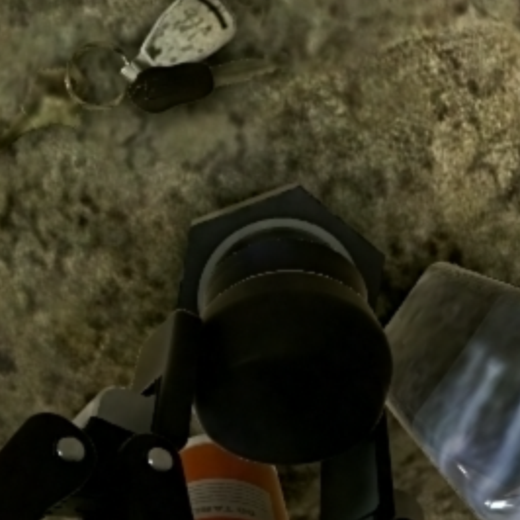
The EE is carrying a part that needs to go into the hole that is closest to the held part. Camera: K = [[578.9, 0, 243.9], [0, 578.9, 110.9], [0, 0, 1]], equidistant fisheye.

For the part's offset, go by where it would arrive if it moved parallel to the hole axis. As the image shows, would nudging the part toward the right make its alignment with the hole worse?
No

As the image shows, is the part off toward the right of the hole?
No

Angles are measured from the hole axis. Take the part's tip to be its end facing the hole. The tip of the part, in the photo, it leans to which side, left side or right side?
right

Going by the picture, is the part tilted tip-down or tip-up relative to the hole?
tip-up

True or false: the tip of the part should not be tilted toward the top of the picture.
True

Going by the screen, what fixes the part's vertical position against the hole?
Bring it lower

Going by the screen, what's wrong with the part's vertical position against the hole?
It's high
